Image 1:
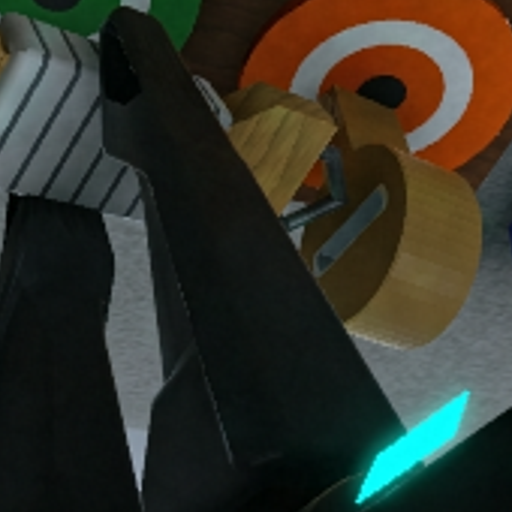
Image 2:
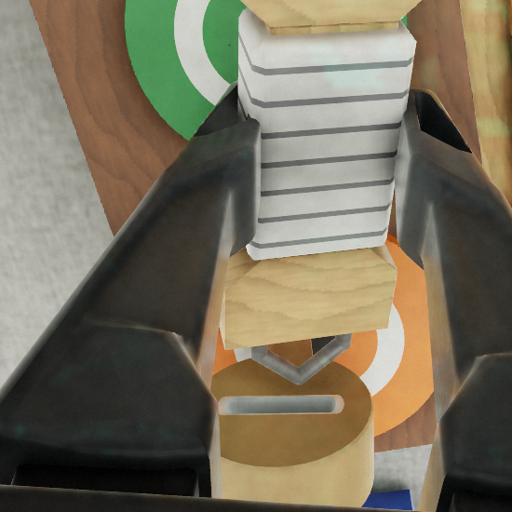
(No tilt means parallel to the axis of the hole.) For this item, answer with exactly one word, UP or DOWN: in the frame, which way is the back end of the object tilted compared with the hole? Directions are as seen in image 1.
DOWN
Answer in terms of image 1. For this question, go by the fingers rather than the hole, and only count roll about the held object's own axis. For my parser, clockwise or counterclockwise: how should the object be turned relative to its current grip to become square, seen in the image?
clockwise
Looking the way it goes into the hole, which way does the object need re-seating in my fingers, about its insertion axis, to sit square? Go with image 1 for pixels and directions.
Clockwise
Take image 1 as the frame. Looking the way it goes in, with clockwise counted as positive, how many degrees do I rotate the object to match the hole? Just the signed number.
+16
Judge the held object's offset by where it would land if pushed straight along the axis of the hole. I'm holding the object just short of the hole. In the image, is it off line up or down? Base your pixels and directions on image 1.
up
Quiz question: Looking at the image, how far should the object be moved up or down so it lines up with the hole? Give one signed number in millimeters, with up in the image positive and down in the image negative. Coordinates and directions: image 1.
-5.2 mm
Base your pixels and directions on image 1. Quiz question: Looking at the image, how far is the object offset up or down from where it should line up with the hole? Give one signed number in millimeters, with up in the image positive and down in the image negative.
+5.2 mm
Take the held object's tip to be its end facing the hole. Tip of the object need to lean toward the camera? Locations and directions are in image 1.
Yes
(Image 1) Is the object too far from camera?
Yes
